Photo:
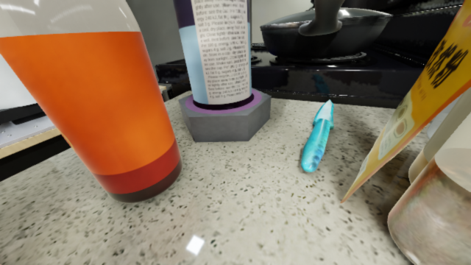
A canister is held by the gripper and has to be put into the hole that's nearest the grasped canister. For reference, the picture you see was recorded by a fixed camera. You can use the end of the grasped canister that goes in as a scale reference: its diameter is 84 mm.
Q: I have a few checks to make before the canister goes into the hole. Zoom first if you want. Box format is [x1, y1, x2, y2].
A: [130, 0, 290, 160]
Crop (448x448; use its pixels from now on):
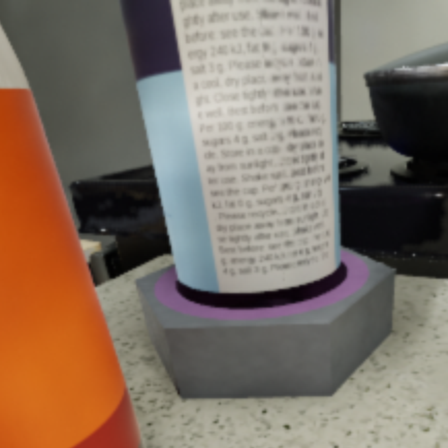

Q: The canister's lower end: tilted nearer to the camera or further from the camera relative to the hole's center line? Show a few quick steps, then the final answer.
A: If it were straight, the canister would be seen about 72° from end-on
It's seen about 74° from end-on
Its rear end leans 74 - 72 = 2° further from the camera, so its lower end points nearer to the camera
So: nearer

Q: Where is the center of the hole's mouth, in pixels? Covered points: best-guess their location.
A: (262, 273)

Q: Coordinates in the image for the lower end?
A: (259, 265)

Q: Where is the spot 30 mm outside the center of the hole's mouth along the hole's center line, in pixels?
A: (255, 214)

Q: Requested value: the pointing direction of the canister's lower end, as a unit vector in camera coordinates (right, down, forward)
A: [0.07, 0.87, 0.49]

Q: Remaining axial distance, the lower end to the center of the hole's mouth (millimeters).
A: 4.1 mm

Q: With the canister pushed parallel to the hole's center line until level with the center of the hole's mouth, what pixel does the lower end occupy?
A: (260, 272)

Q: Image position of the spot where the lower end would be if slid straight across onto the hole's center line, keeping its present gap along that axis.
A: (261, 266)

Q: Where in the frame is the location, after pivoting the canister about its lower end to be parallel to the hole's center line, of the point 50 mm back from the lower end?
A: (248, 159)
